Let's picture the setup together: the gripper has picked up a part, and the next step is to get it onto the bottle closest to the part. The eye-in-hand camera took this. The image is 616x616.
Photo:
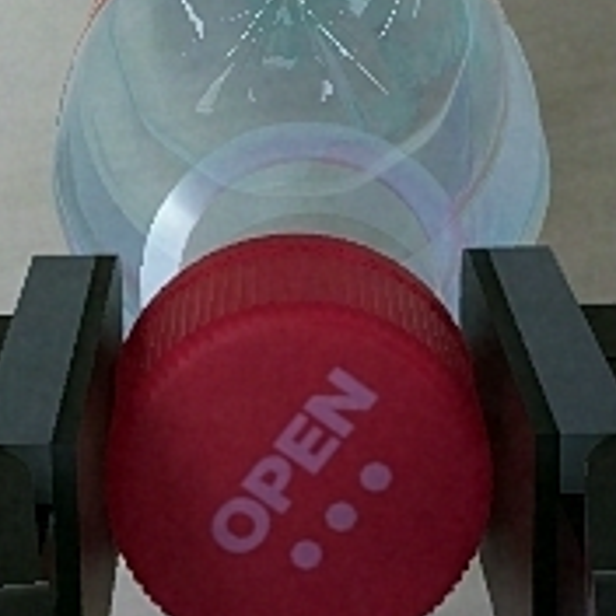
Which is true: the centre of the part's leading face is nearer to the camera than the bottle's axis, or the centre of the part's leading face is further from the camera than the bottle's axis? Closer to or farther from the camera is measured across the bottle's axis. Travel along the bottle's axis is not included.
Nearer

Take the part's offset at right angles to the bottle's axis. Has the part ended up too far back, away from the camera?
No

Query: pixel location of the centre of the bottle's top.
(307,286)

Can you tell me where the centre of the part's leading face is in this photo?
(294,406)

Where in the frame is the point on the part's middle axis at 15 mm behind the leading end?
(299,493)

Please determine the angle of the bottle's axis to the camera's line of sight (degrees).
21°

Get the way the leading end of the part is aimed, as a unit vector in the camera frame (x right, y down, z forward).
[-0.02, -0.18, 0.98]

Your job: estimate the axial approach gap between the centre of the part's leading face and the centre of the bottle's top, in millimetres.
32.4 mm

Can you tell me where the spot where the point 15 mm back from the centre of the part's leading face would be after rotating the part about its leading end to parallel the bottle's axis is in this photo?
(297,495)

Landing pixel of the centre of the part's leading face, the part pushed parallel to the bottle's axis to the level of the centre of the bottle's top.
(289,263)
